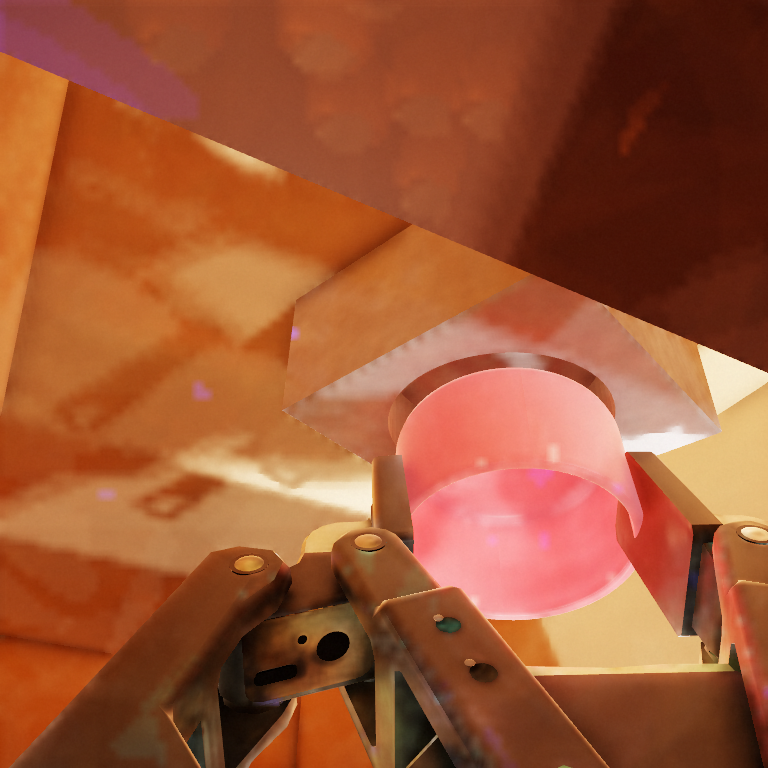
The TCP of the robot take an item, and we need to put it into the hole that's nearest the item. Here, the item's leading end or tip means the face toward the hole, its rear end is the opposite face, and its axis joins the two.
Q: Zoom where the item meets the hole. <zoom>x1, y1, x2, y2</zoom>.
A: <zoom>340, 240, 760, 660</zoom>
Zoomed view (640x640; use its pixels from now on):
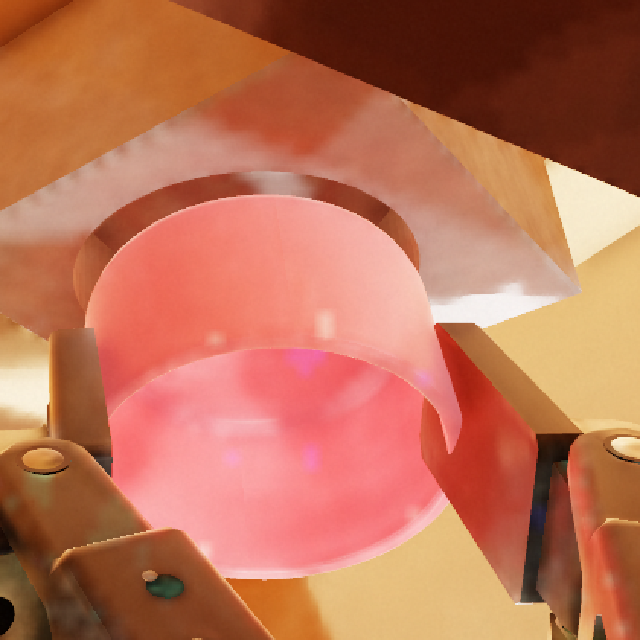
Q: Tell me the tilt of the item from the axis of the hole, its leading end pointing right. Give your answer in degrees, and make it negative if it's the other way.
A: -1
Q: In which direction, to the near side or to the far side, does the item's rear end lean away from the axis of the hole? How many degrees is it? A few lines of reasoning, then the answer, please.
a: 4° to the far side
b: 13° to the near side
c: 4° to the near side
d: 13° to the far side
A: Leading end at (252, 313)
30 mm back along its center line: (268, 465)
If it were straight, that would be at (267, 490)
The difference has a component of 19.7 px to the near side
At about 3.04 px/mm, that's 19.7 / 3.04 = 6.5 mm
Its rear end leans asin(6.5 / 30) = 13° that way, so its leading end points to the far side
=> b
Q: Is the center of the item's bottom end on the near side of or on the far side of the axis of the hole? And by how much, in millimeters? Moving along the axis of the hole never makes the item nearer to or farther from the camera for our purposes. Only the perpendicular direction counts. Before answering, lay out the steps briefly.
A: Leading end at (252, 313), hole at (243, 280)
Gap along the axis ≈ 6.6 mm
Pushed straight in, it lands at (249, 278)
Its miss has a component of 1.0 px to the near side
Scale that way ≈ 3.47 px/mm
Offset = 1.0 / 3.47 = 0.3 mm
=> near side, 0.3 mm
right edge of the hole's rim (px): (419, 267)
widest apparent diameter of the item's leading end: 323 px
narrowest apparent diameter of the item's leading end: 227 px
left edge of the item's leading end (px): (94, 325)
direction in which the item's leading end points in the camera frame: [0.04, -0.65, 0.76]
